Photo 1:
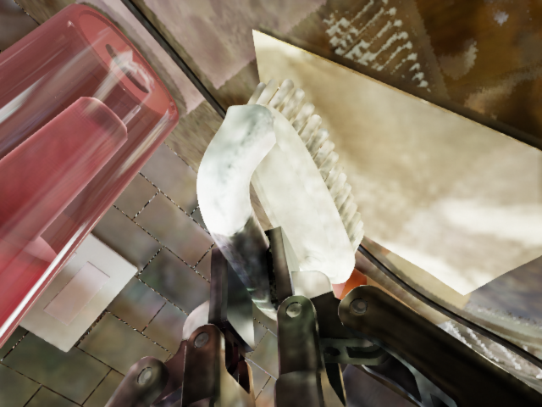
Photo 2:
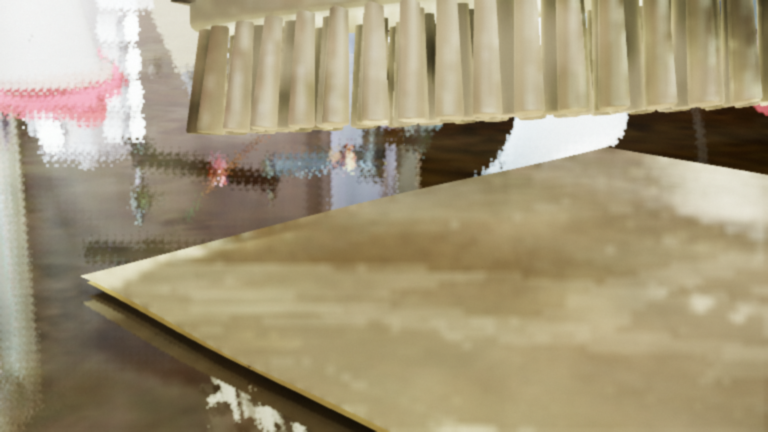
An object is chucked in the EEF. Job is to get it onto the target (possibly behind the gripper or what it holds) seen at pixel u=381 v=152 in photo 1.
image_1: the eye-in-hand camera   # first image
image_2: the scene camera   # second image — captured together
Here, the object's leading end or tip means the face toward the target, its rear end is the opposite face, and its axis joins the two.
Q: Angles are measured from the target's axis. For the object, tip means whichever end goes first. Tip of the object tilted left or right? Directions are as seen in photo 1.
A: Left

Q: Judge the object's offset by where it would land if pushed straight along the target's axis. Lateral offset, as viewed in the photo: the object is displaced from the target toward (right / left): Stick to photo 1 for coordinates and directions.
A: Left

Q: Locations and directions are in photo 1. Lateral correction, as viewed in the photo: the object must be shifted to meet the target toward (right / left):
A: Right

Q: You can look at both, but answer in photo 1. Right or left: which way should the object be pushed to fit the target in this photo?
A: It should be pushed to the right.

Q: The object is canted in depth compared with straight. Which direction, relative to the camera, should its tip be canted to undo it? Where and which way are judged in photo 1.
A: Toward the camera

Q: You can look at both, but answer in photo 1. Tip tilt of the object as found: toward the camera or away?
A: As found, the tip is tilted 13° away from the camera.

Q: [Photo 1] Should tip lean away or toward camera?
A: toward

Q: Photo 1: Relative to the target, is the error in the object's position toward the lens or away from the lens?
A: Away from the lens

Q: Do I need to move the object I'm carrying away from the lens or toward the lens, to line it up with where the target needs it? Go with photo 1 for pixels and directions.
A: I need to move it toward the lens.
